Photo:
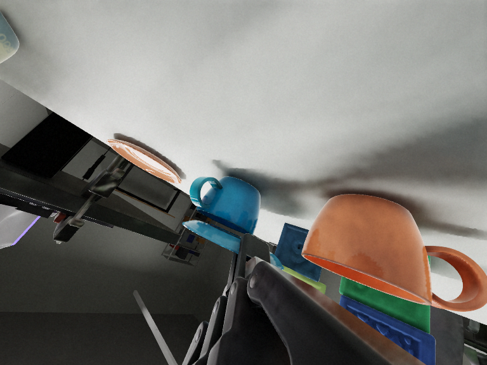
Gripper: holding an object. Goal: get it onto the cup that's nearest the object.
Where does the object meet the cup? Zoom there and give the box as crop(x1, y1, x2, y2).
crop(180, 170, 320, 310)
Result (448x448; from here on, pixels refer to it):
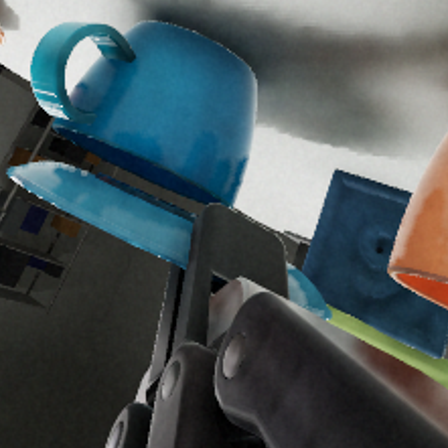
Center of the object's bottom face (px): [179, 208]
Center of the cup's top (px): [141, 169]
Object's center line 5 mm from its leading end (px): [172, 224]
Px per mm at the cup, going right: 3.4
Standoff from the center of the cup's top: 5 mm
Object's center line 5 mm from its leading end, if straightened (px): [172, 224]
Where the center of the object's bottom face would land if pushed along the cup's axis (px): [186, 191]
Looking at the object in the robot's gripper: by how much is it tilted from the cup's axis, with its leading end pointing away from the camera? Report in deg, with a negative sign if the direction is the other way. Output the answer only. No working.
-3.7
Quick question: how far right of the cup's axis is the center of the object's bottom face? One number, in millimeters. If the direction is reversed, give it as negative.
15
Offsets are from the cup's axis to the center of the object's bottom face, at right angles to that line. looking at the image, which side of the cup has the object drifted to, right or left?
right
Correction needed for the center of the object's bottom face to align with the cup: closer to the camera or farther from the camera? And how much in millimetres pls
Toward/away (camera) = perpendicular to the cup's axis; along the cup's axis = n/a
Unclear from this view: somewhere between 12 mm closer and 13 mm farther. I'd look again from closer, or from another side.
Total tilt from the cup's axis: 3.8°
